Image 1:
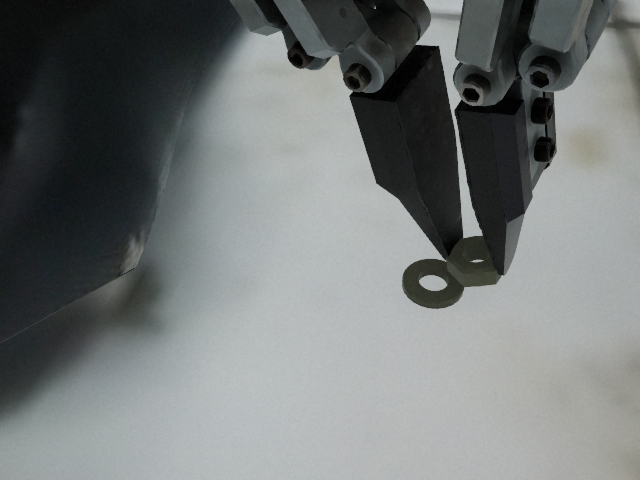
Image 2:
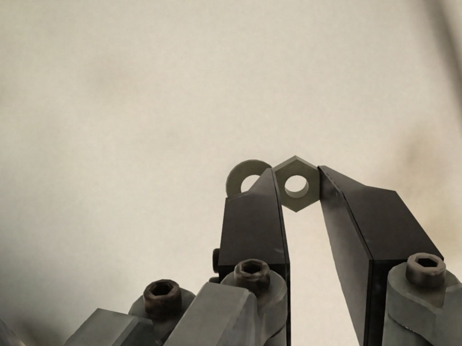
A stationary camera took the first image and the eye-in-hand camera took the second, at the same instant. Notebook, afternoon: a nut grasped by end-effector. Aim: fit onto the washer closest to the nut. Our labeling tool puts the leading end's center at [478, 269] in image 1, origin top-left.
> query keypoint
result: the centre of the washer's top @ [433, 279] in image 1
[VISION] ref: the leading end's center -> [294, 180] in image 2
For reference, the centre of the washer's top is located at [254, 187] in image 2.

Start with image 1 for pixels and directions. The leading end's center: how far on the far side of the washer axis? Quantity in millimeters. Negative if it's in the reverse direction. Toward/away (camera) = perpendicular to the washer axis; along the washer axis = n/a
-0.4
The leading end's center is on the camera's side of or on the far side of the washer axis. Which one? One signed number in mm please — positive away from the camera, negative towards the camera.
-0.4
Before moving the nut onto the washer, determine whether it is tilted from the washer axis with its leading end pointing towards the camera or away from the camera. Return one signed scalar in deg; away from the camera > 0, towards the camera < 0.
-1
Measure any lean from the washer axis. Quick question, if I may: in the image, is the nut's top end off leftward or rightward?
It is off 12° leftward.
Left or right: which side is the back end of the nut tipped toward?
Left
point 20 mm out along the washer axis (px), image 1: [440, 227]
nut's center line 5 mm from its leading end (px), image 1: [476, 256]
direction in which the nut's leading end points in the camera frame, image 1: [0.23, 0.75, 0.63]
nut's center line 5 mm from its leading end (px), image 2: [296, 185]
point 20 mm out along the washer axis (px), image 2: [269, 205]
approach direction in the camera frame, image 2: [-0.16, -0.21, 0.97]
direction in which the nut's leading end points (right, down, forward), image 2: [0.04, -0.28, 0.96]
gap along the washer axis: 7.6 mm
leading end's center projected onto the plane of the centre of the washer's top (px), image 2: [287, 175]
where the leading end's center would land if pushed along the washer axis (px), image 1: [474, 288]
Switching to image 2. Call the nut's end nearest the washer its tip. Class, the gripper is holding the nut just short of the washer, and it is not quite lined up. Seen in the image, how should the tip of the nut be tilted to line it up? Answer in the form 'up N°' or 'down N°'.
down 4°
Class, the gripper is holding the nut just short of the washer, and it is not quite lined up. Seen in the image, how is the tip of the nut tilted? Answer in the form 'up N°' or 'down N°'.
up 4°
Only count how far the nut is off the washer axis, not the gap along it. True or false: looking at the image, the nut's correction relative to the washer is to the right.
False
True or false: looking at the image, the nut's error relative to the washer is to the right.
True
